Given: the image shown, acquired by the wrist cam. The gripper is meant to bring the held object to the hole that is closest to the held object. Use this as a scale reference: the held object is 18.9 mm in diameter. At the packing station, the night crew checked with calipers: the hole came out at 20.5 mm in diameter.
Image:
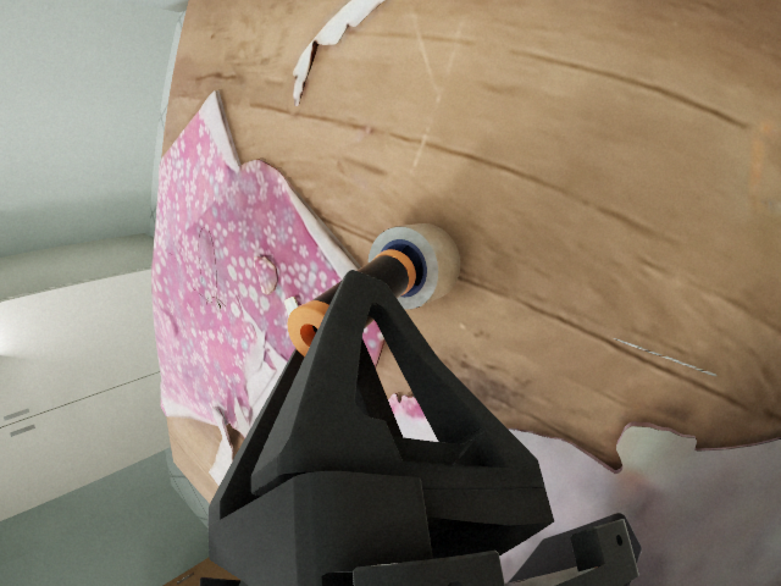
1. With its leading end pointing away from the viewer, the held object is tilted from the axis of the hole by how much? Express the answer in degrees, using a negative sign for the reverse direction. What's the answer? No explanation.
4
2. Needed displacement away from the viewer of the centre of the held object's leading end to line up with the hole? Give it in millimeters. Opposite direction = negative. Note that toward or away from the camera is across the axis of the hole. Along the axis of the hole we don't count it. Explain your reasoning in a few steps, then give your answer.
Leading end at (394, 271), hole at (401, 268)
Gap along the axis ≈ 3.0 mm
Pushed straight in, it lands at (398, 270)
Its miss has a component of 3.1 px away from the viewer
Scale that way ≈ 2.02 px/mm
Offset = 3.1 / 2.02 = 1.5 mm
Final answer: -1.5
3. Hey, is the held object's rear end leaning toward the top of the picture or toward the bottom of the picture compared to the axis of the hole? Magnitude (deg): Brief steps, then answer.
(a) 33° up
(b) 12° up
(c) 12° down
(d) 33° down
Leading end at (394, 271)
50 mm back along its center line: (324, 326)
If it were straight, that would be at (305, 297)
The difference has a component of 32.9 px toward the bottom of the picture
At about 3.26 px/mm, that's 32.9 / 3.26 = 10.1 mm
Its rear end leans asin(10.1 / 50) = 12° that way, so its leading end points toward the top of the picture
Final answer: c
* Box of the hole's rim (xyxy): [380, 243, 423, 293]
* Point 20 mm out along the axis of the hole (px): (372, 276)
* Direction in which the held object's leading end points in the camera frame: [0.43, -0.37, 0.82]
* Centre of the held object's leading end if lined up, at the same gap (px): (397, 269)
